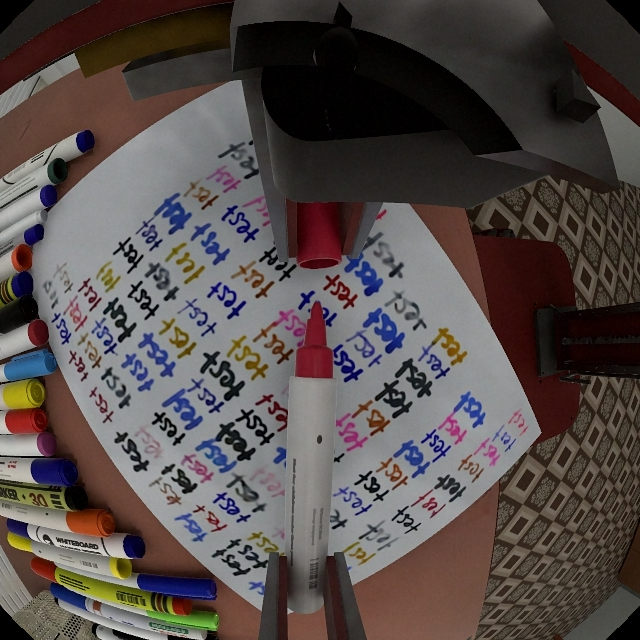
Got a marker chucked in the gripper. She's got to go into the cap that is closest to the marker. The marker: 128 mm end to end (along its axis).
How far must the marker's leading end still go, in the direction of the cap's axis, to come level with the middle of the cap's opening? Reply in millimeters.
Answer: 13 mm
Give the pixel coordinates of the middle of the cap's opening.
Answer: (319, 263)
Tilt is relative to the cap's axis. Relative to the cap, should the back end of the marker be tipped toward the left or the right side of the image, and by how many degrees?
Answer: Toward the right side, 7 degrees
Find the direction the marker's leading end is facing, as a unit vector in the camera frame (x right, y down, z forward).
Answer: [0.05, -0.99, 0.16]
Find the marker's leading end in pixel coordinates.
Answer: (317, 301)
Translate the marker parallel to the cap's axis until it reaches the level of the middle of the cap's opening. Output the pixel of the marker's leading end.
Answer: (314, 265)
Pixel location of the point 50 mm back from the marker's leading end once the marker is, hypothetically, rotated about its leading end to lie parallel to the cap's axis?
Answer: (327, 438)
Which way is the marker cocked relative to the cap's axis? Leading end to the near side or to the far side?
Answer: far side
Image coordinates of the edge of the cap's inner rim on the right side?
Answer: (338, 262)
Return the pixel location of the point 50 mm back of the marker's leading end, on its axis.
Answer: (310, 442)
